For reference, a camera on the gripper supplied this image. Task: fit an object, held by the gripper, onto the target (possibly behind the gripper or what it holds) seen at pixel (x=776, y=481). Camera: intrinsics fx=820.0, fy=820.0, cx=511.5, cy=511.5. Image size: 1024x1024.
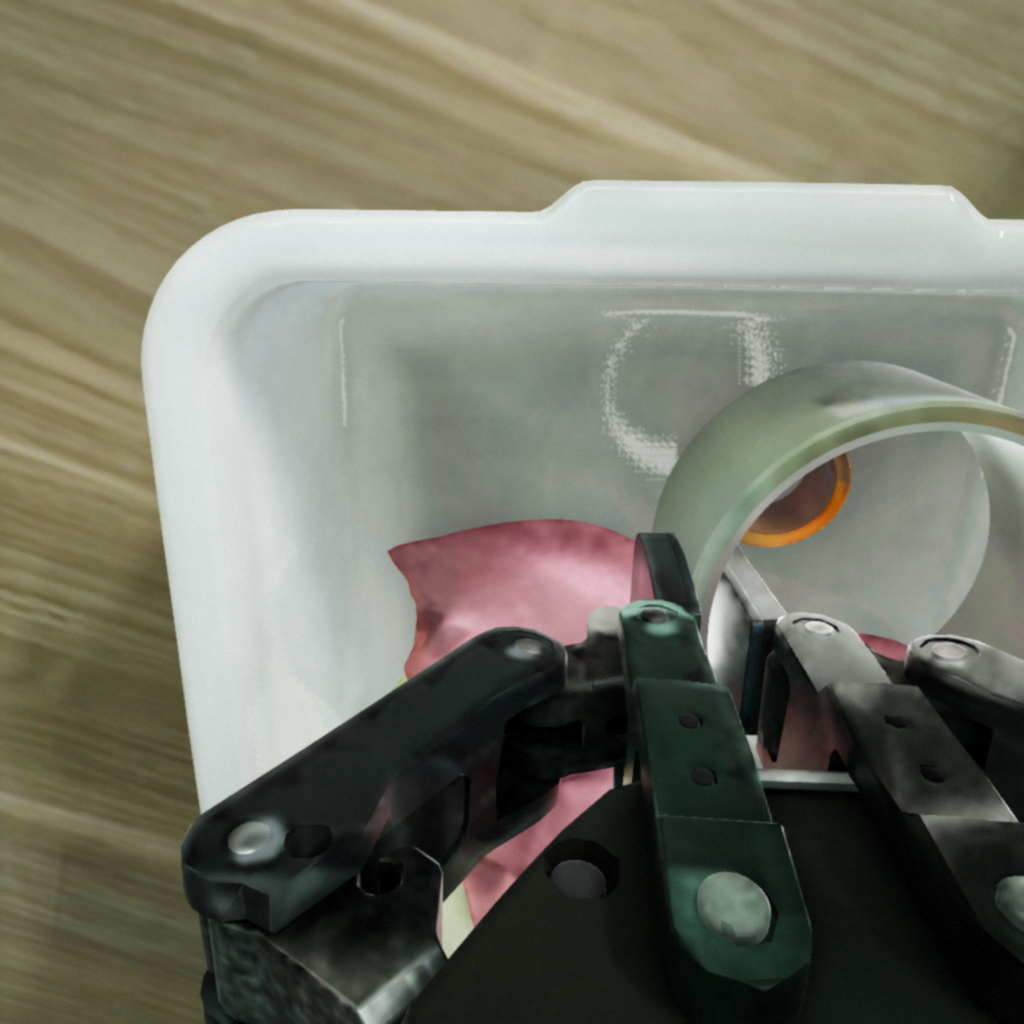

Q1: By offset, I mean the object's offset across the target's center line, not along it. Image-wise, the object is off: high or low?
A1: High

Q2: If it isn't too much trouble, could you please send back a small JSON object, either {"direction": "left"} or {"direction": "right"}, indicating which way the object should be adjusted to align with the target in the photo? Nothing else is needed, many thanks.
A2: {"direction": "right"}

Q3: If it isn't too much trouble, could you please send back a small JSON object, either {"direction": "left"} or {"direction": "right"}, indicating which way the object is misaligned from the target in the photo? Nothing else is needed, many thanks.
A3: {"direction": "left"}

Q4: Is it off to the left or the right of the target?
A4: left
